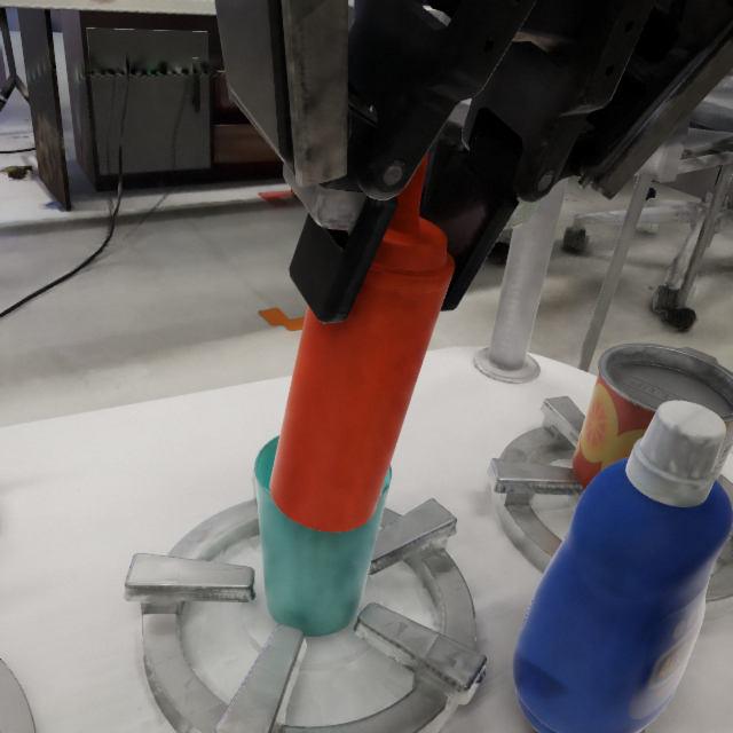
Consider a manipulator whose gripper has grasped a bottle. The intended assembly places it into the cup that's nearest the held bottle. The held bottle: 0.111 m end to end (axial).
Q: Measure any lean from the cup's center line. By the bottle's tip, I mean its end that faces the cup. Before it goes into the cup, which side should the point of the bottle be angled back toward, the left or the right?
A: It should be angled back toward the right.
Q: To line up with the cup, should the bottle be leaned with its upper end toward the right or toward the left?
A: Its upper end should be leaned toward the left.
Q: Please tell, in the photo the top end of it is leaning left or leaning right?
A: right
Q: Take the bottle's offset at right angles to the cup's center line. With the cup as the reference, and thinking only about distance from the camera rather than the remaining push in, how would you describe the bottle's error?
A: Closer to the camera than the target
